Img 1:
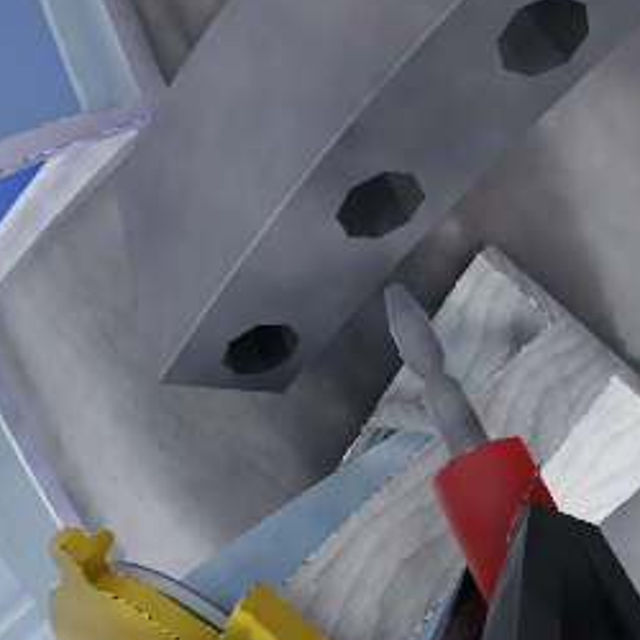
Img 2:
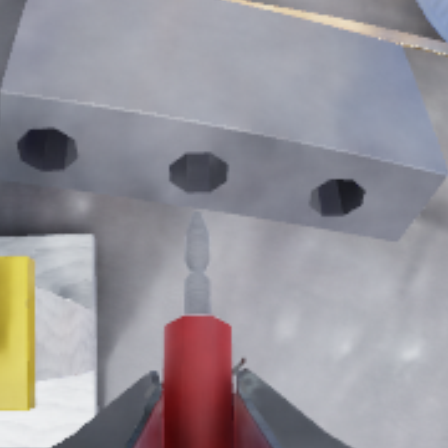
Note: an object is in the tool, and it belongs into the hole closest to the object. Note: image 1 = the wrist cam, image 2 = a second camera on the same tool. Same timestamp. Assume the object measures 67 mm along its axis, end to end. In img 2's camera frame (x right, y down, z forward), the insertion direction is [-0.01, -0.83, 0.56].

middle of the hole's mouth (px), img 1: [381, 206]
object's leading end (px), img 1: [392, 287]
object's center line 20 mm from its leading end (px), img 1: [442, 392]
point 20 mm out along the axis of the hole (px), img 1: [424, 292]
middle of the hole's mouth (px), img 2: [198, 173]
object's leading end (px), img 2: [197, 214]
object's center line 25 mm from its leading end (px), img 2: [197, 302]
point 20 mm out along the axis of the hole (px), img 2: [200, 232]
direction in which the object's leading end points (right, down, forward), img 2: [0.01, -0.84, 0.55]
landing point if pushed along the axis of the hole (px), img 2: [195, 160]
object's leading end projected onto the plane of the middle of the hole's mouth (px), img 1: [354, 207]

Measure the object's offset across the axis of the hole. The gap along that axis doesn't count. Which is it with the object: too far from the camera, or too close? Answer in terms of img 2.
Too close to the camera, 5.0 mm.

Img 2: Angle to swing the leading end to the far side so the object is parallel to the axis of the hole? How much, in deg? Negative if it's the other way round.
1
